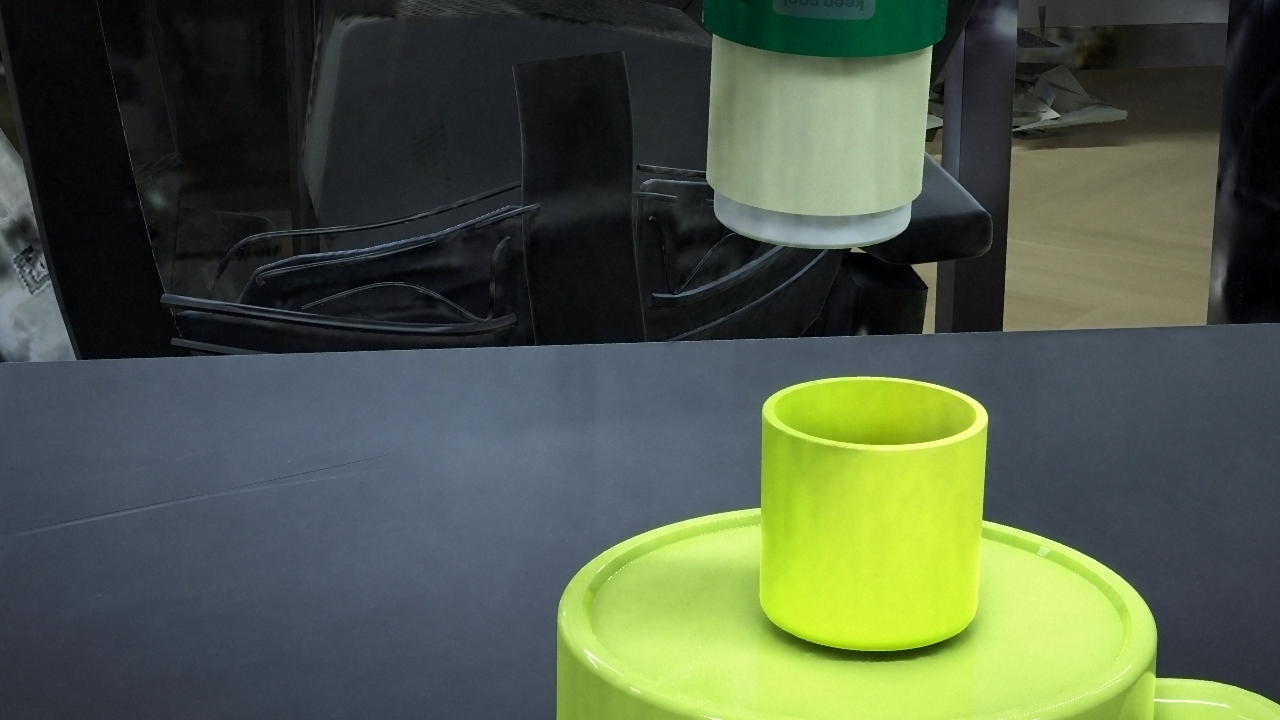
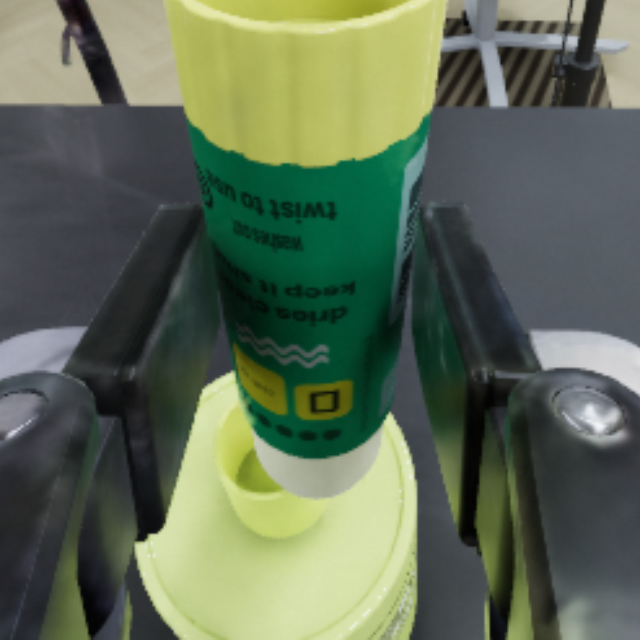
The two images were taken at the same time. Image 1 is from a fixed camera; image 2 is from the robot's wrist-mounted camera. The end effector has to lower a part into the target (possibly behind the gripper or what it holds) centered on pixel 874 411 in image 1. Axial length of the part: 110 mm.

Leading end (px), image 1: (811, 218)
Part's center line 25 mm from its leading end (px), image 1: (823, 25)
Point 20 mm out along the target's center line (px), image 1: (879, 270)
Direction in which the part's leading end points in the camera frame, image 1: [-0.03, 0.93, 0.37]
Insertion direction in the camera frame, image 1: [-0.01, 0.95, 0.30]
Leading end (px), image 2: (318, 438)
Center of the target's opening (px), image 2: (269, 438)
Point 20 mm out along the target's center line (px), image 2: (257, 402)
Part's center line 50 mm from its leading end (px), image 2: (314, 300)
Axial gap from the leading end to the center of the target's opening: 32.2 mm
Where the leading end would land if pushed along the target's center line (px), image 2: (329, 496)
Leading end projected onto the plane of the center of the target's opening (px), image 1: (805, 458)
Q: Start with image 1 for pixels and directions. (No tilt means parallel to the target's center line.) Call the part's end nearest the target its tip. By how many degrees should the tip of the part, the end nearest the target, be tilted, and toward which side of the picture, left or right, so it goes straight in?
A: 2.0° to the right
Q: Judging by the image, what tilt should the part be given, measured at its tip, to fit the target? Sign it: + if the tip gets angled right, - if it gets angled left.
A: 2.0°
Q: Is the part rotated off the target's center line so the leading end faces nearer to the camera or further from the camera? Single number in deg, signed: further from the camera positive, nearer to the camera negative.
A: +4.1
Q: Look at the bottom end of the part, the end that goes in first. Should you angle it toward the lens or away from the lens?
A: toward
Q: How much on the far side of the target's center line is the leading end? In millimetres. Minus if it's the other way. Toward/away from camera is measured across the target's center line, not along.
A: -20.2
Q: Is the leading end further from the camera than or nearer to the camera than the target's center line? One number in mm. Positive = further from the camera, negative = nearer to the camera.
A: -20.2
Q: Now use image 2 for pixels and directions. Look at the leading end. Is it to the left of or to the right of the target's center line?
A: Right
